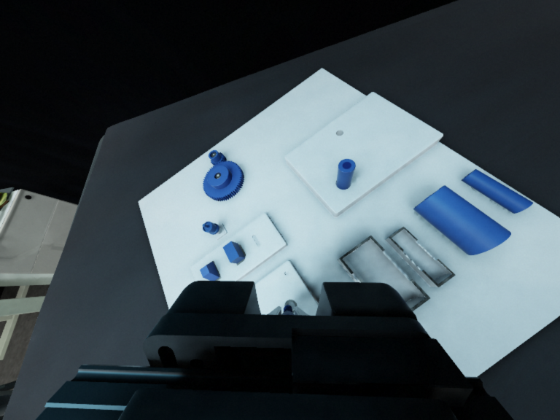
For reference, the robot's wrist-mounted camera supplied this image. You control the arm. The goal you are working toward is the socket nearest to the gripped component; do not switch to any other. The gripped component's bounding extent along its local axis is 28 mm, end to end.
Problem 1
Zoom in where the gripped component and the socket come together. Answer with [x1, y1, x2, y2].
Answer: [250, 230, 350, 330]
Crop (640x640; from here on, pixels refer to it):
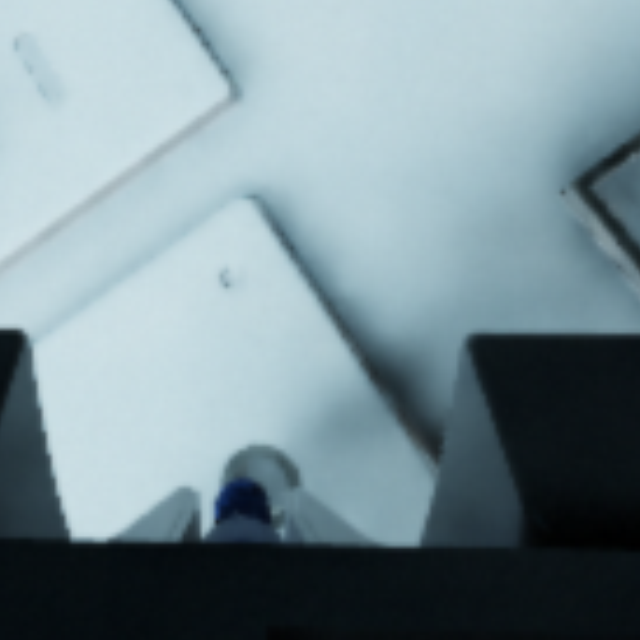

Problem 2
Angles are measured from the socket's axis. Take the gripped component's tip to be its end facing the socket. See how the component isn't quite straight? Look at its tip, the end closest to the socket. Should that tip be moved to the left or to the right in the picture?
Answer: Right

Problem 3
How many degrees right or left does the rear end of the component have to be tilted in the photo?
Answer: 11° left.

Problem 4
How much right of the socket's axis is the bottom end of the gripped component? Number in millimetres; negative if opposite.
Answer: 0.0

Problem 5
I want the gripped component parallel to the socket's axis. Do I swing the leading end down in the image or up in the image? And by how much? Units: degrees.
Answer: down, 10 degrees

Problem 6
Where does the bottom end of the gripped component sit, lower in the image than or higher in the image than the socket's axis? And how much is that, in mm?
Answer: lower, 0.3 mm
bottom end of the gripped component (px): (242, 507)
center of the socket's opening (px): (260, 487)
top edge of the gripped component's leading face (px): (241, 476)
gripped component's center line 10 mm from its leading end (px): (241, 535)
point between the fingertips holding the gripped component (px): (237, 516)
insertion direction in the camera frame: [0.24, 0.33, 0.91]
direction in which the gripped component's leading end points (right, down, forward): [0.05, 0.17, 0.98]

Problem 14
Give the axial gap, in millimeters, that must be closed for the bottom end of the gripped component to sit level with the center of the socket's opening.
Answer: Unclear when looking along the axis: probably 7 to 28 mm. A look from the side would help.
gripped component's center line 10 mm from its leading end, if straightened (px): (227, 520)
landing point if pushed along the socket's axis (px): (261, 490)
